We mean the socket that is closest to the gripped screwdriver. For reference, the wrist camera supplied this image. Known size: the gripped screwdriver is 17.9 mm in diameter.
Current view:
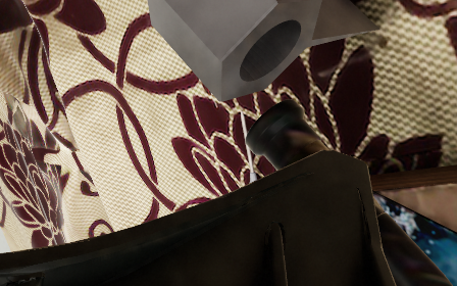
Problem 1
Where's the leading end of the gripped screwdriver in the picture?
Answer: (269, 121)

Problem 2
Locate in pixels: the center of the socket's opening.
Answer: (270, 51)

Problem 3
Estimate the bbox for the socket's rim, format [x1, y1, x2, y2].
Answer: [239, 19, 301, 81]

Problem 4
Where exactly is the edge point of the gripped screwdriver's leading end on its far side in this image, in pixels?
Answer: (277, 127)

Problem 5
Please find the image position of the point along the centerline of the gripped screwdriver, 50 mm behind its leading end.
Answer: (399, 265)

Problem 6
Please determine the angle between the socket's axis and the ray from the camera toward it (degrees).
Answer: 66 deg

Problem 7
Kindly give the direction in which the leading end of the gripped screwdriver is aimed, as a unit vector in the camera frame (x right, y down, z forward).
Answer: [-0.64, -0.72, 0.28]

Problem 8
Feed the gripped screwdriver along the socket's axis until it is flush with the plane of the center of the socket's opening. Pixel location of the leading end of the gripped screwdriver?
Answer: (239, 88)

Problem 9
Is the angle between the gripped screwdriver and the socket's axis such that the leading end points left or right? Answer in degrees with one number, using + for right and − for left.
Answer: 0

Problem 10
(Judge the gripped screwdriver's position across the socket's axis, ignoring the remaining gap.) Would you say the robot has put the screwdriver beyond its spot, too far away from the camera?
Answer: Yes
